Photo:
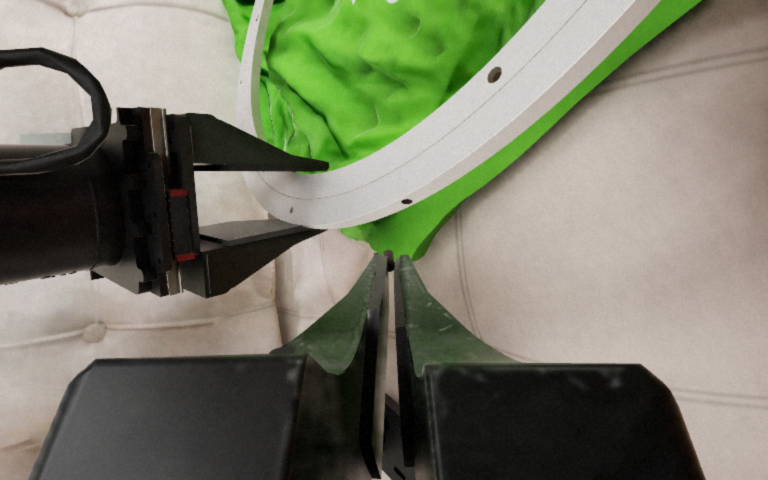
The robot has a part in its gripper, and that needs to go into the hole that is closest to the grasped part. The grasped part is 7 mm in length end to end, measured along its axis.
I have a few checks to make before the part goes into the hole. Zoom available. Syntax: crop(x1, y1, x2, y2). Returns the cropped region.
crop(330, 190, 450, 310)
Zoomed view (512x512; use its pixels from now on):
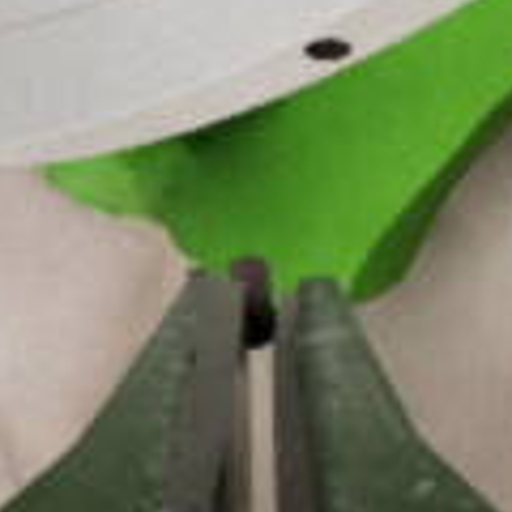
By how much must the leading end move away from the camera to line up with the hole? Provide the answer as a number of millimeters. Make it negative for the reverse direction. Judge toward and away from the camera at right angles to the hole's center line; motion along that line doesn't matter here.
3
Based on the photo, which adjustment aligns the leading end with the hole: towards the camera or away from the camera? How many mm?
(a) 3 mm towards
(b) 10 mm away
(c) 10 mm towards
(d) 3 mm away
d
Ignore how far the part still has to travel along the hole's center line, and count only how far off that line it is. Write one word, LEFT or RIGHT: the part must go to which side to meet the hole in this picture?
RIGHT
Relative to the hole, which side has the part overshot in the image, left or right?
Left
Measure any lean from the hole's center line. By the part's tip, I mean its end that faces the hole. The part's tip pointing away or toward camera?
away
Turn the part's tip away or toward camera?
toward
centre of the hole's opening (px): (328, 49)
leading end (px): (247, 273)
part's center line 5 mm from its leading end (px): (250, 315)
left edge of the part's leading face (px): (223, 274)
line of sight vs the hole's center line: 63°
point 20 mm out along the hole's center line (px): (335, 254)
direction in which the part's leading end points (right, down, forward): [-0.04, -0.67, 0.74]
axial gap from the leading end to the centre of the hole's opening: 23 mm
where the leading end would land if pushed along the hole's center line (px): (243, 35)
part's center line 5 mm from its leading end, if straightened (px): (248, 329)
